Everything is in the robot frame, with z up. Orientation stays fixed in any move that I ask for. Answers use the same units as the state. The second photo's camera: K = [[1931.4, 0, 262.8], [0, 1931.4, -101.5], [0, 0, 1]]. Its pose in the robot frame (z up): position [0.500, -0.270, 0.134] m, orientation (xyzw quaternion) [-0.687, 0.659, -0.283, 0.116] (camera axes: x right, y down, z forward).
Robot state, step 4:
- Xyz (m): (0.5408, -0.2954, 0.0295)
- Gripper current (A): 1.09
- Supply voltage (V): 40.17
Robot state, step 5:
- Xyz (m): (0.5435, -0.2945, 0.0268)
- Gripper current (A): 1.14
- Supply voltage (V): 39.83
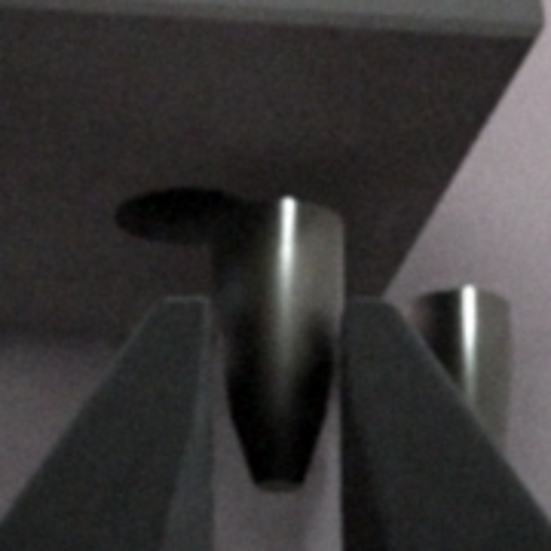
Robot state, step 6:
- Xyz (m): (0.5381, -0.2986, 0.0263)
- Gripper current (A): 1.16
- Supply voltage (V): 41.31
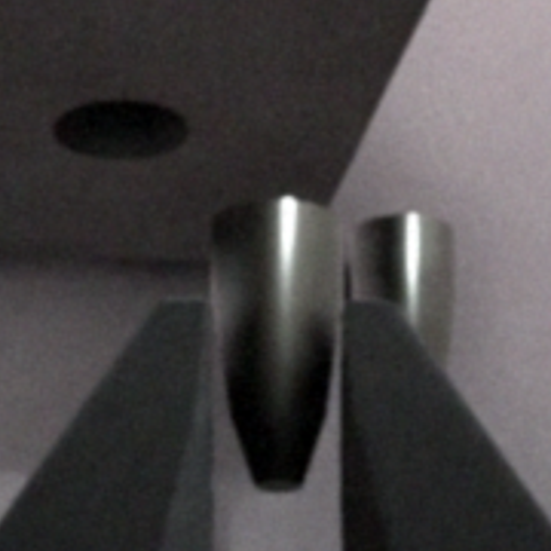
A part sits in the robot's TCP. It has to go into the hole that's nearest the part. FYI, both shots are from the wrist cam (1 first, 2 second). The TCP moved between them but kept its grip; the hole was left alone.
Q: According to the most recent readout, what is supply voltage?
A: 41.31 V
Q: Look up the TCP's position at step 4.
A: (0.5408, -0.2954, 0.0295)
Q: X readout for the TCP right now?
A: 0.5381 m
